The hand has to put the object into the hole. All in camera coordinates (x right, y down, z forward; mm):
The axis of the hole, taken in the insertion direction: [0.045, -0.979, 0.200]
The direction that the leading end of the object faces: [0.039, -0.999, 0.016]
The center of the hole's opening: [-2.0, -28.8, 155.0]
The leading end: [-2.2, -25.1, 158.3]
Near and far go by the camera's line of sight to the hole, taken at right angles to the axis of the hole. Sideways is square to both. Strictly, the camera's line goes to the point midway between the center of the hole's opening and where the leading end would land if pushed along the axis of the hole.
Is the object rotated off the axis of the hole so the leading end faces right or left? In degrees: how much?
left, 1°
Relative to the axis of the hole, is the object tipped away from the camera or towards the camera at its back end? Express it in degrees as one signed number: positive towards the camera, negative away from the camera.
-11
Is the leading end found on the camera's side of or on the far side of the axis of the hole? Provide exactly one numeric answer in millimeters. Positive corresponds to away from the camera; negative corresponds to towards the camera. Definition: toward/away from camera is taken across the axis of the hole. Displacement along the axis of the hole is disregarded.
4.0
